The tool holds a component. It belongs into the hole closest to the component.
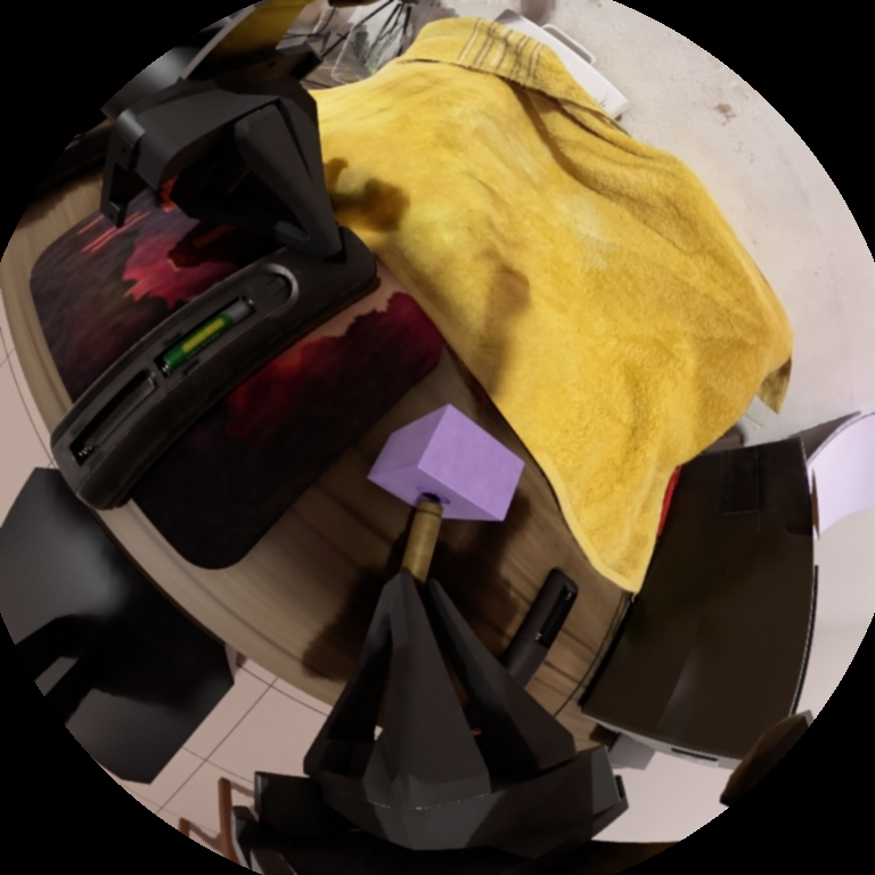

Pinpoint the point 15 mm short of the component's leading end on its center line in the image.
[422, 538]

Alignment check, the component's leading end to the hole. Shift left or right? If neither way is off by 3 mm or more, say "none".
none

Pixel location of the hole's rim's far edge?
[431, 499]

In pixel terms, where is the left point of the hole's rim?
[415, 487]

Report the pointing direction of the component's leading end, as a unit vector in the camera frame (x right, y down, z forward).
[0.24, -0.88, 0.41]

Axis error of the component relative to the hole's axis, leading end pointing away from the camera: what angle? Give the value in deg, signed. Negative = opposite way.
0

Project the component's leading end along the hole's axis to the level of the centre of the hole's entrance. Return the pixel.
[436, 493]

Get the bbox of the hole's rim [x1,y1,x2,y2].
[416, 485, 450, 504]

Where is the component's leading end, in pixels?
[432, 501]

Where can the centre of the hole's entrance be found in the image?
[433, 495]

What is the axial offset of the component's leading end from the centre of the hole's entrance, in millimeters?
4

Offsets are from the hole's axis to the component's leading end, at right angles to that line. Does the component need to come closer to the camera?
No.

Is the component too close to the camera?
Yes.

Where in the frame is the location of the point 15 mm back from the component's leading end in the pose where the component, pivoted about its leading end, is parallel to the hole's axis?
[415, 535]
